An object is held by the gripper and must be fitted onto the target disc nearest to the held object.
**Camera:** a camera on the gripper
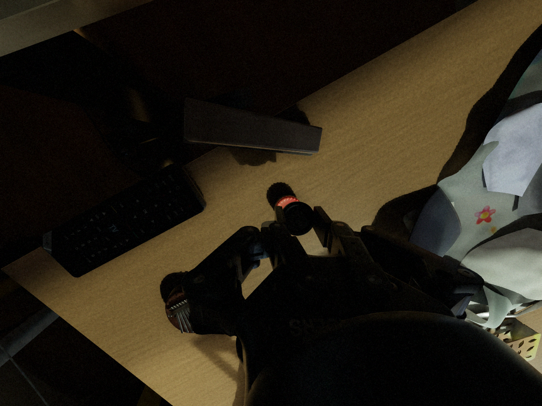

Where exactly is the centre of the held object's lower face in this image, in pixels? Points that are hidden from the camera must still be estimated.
[296, 217]
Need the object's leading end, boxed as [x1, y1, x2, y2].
[280, 201, 313, 234]
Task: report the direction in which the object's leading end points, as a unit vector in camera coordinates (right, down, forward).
[-0.04, -0.06, 1.00]
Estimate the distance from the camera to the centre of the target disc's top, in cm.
20.8 cm
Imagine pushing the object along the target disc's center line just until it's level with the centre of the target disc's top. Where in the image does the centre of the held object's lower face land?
[289, 206]
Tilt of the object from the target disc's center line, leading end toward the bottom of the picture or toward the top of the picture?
Down
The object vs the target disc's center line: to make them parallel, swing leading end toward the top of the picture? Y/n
Yes
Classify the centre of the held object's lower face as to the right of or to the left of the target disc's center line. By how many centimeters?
0.0 cm
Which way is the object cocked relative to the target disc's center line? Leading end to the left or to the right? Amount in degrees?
Right, 3°
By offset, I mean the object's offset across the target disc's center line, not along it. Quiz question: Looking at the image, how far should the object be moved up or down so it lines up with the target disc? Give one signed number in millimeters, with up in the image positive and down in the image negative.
-4 mm
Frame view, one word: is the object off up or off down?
up
